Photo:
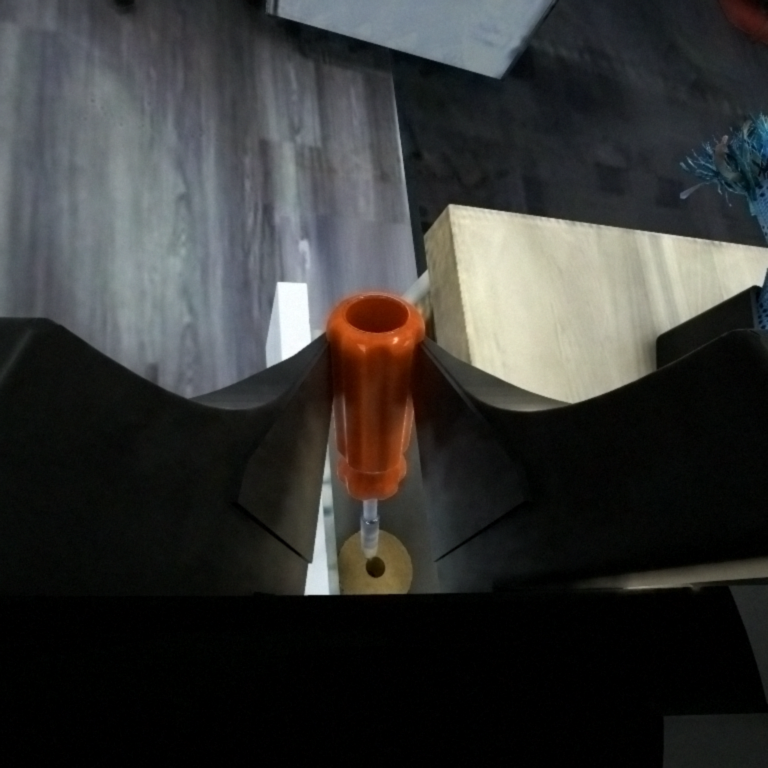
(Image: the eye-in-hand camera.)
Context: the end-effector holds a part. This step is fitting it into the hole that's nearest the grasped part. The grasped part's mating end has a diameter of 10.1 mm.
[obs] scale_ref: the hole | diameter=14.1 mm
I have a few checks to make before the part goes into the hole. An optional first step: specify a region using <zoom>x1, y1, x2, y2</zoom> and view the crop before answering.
<zoom>310, 510, 410, 610</zoom>
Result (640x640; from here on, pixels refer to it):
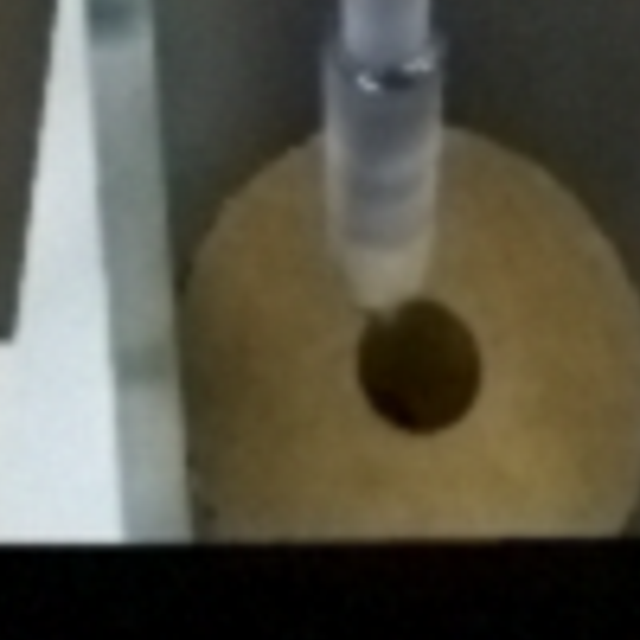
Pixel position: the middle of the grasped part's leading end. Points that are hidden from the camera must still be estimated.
(377, 308)
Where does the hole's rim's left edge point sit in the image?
(356, 359)
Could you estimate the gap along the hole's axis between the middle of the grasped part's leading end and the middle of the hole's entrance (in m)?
0.0266 m
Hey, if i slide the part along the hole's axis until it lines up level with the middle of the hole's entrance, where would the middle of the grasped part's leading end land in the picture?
(323, 399)
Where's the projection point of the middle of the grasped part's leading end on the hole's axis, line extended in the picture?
(479, 273)
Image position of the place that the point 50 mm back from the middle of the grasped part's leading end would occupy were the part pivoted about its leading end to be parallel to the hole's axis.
(504, 95)
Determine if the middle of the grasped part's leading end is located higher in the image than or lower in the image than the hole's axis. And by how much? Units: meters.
Lower, 0.0044 m
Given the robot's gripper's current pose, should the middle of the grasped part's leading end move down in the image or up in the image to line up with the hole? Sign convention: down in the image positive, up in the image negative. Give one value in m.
-0.0044
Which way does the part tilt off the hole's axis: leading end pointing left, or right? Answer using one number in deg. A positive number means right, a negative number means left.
12.1
